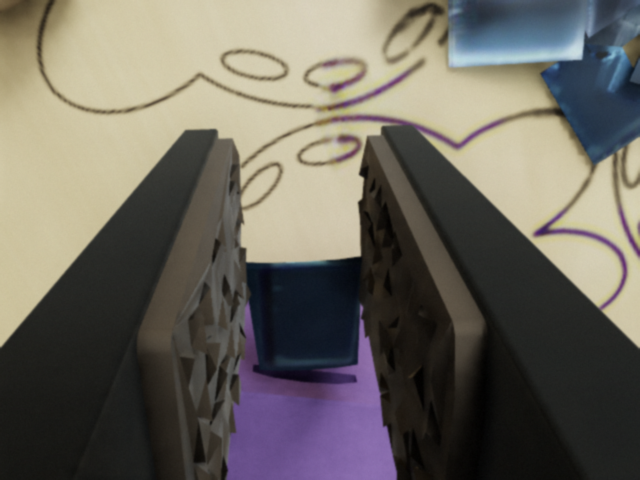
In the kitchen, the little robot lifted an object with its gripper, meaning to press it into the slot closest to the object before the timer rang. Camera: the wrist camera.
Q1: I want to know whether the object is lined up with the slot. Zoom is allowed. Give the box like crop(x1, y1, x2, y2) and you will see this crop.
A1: crop(100, 160, 420, 480)
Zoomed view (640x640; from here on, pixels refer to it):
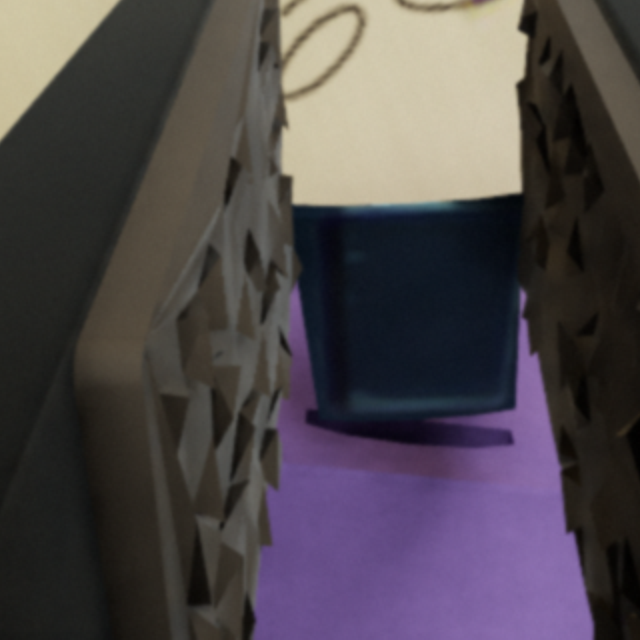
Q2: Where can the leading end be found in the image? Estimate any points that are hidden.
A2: (417, 413)
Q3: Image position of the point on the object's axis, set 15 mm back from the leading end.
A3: (410, 295)
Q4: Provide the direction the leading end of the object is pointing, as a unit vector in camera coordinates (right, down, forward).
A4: [0.02, 0.70, 0.71]
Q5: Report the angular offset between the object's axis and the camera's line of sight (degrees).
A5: 33
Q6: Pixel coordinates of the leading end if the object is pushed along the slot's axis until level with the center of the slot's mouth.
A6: (407, 466)
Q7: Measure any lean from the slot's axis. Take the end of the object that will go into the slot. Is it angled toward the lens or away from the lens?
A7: Away from the lens
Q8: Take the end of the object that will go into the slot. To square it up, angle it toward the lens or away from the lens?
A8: Toward the lens
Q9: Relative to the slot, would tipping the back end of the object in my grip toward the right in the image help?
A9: Yes
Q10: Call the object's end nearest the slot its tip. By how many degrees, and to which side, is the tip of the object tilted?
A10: 8° to the right
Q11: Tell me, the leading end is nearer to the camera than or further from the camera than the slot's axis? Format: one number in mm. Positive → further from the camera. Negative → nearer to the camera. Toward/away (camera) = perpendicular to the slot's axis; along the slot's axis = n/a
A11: -4.8
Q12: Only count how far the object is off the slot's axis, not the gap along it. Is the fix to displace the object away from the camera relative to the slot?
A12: Yes
